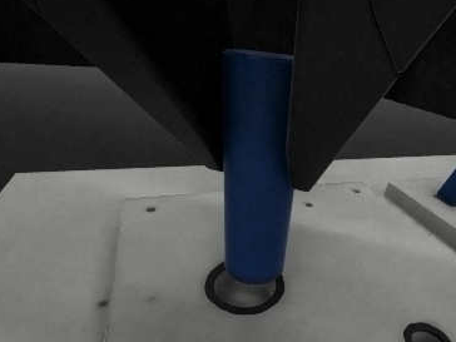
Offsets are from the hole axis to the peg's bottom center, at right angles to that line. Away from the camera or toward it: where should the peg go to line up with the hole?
Toward it

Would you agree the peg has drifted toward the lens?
No

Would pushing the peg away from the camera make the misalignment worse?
Yes

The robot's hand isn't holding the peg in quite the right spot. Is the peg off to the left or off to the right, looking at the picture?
It's off to the right.

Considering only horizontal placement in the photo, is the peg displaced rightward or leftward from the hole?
It's displaced rightward.

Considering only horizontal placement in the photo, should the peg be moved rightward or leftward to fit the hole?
It should be moved leftward.
